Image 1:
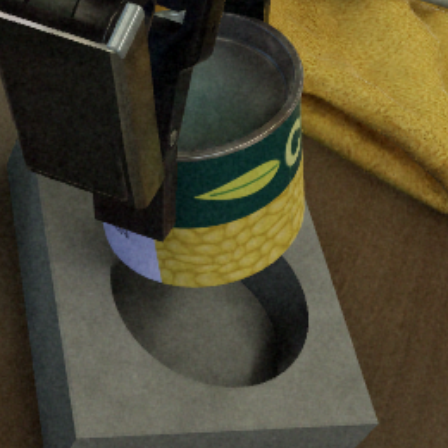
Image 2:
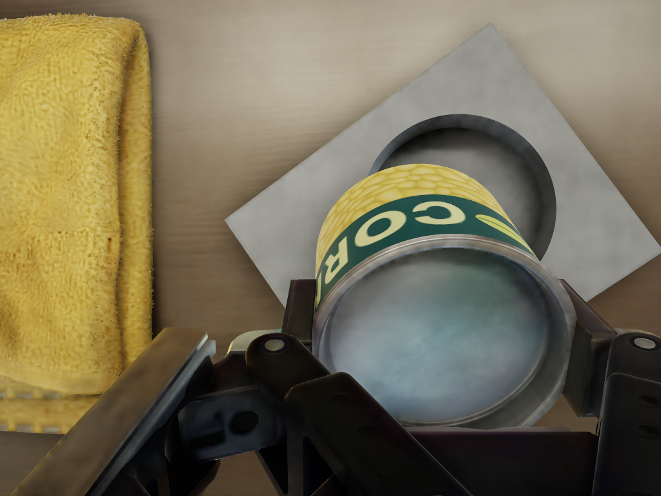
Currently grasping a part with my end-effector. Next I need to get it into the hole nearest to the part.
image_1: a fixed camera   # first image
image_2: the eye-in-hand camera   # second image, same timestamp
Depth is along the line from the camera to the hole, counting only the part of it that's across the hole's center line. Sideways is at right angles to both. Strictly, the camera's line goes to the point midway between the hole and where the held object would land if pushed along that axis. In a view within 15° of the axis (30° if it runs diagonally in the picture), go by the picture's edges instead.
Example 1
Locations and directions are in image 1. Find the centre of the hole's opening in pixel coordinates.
(213, 293)
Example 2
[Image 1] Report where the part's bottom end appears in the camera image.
(204, 210)
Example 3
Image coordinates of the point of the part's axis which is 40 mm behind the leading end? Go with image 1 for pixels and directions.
(192, 117)
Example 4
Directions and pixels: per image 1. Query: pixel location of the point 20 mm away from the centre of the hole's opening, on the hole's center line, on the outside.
(237, 257)
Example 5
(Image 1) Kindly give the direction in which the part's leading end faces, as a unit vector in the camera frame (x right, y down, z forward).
[0.01, 0.70, 0.71]
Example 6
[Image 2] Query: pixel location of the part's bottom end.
(412, 256)
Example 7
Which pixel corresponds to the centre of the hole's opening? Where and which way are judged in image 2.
(456, 210)
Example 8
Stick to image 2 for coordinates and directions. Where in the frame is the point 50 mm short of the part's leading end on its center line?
(438, 345)
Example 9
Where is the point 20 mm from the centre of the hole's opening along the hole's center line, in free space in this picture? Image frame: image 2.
(460, 206)
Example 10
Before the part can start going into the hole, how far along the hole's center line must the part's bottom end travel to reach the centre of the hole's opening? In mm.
15 mm
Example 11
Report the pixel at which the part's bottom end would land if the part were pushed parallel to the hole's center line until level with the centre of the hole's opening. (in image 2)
(413, 255)
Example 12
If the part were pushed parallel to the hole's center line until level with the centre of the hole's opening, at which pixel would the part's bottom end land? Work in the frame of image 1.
(187, 238)
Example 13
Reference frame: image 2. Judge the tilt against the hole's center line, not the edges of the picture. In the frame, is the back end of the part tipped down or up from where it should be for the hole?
down
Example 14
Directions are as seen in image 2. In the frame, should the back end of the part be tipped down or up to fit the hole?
up
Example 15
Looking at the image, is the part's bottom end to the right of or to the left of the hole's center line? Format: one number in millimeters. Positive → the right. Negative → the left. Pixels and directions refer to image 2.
-15
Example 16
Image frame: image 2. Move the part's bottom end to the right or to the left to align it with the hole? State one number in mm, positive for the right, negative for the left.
15
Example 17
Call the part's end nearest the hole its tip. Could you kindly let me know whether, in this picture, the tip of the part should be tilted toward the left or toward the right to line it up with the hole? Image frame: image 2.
The tip should be tilted toward the right.
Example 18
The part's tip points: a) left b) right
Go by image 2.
a
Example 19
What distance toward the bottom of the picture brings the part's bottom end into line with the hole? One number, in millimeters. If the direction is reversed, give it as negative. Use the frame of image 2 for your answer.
-16
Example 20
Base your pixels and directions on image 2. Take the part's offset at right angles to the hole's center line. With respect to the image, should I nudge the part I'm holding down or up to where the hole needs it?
up
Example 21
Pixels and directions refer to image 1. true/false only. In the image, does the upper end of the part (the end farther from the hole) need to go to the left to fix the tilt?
false
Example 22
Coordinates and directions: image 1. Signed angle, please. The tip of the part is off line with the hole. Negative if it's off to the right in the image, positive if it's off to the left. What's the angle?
-24.9°
